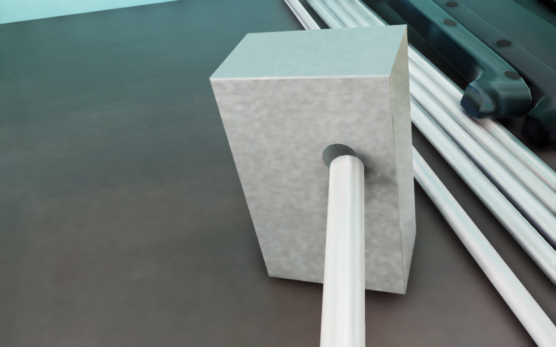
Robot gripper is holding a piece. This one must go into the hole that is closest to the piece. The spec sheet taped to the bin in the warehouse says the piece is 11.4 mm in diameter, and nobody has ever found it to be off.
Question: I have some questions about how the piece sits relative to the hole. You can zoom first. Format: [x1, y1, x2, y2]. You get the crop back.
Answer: [280, 140, 420, 280]
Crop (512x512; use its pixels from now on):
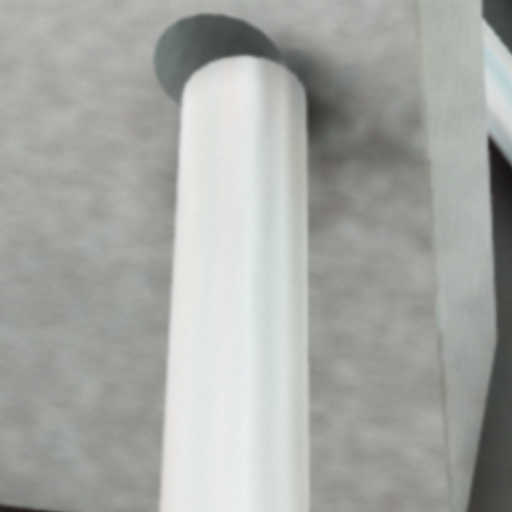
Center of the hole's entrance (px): [219, 69]
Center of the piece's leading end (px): [243, 99]
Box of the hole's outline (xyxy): [153, 13, 287, 123]
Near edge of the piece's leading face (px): [261, 57]
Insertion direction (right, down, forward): [0.32, -0.62, 0.72]
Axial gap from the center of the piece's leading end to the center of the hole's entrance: 3.7 mm
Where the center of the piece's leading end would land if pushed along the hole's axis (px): [252, 75]
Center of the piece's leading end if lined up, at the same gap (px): [210, 93]

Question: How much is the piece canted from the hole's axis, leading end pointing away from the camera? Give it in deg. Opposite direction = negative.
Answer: -4

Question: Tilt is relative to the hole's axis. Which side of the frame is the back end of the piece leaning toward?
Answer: Right

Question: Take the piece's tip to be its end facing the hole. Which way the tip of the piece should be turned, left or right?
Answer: It should be turned to the right.

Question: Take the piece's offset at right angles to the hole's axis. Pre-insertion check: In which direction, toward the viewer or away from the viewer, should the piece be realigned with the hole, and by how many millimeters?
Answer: Away from the viewer, 0.8 mm
